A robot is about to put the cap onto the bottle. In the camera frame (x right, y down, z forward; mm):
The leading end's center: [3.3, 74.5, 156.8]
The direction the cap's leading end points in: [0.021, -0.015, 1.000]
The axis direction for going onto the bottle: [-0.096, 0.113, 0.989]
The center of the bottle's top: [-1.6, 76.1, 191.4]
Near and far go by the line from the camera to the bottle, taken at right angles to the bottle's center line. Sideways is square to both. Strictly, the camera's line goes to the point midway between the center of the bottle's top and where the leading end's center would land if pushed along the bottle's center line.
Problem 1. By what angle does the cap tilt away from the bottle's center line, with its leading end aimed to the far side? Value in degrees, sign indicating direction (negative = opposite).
-5

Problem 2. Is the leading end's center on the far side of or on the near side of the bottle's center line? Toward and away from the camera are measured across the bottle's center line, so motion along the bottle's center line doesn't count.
Far side

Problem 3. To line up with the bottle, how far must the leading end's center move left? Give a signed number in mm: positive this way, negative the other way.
+0.7

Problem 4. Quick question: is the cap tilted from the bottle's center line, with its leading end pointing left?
No
